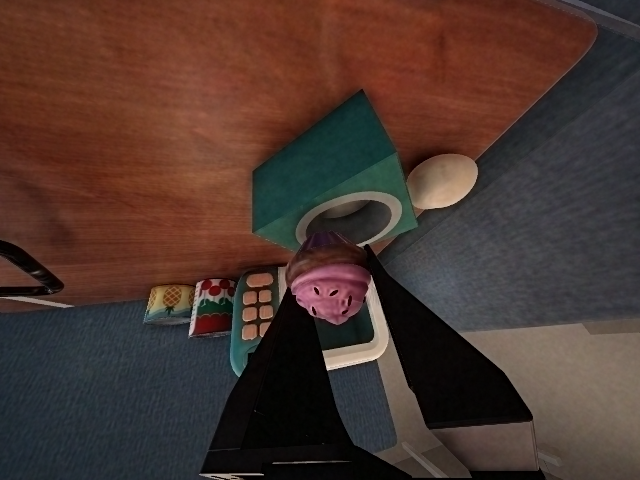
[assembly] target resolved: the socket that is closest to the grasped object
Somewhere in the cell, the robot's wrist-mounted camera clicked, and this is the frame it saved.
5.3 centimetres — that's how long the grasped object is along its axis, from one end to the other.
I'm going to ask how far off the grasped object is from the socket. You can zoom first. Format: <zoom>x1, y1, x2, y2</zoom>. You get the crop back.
<zoom>200, 140, 450, 390</zoom>
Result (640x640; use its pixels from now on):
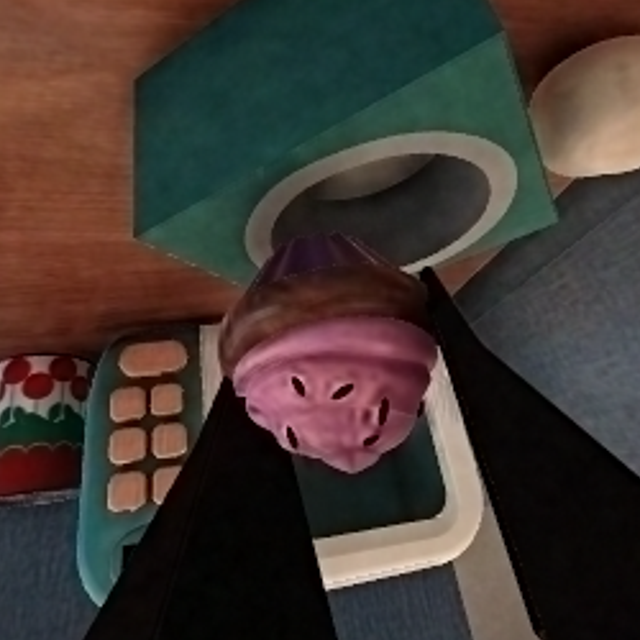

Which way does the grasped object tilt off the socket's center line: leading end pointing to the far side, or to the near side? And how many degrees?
11 deg to the far side

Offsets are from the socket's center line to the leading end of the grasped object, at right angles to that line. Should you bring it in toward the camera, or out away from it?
In toward the camera

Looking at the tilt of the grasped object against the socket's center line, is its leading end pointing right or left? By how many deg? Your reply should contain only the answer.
0 deg
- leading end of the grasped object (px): [316, 263]
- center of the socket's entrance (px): [379, 226]
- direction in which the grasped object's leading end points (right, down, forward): [-0.13, -0.77, 0.63]
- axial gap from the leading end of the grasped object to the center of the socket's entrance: 4.5 mm
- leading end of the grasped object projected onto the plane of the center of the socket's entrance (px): [313, 248]
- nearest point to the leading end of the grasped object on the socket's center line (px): [383, 241]
